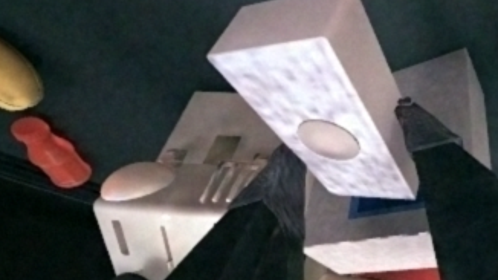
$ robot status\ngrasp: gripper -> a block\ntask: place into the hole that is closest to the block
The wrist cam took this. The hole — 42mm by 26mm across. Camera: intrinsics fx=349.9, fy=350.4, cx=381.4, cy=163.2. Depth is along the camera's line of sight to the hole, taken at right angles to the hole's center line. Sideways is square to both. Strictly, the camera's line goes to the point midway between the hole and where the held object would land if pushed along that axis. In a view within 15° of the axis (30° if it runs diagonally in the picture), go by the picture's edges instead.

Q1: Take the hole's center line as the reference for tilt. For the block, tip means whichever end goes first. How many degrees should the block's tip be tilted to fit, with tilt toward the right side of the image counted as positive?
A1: 6°
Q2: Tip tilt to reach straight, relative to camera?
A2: 5° toward the camera.
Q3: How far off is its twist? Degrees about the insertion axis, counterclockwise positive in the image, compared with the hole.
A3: -9
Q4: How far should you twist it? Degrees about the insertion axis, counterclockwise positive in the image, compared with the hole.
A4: +9
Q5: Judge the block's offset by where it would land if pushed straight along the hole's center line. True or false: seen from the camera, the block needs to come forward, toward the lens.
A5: False
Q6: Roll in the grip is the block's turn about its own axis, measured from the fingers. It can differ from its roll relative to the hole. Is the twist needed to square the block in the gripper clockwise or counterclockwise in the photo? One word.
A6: counterclockwise
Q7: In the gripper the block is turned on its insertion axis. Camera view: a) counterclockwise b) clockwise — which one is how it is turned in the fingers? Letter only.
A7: b
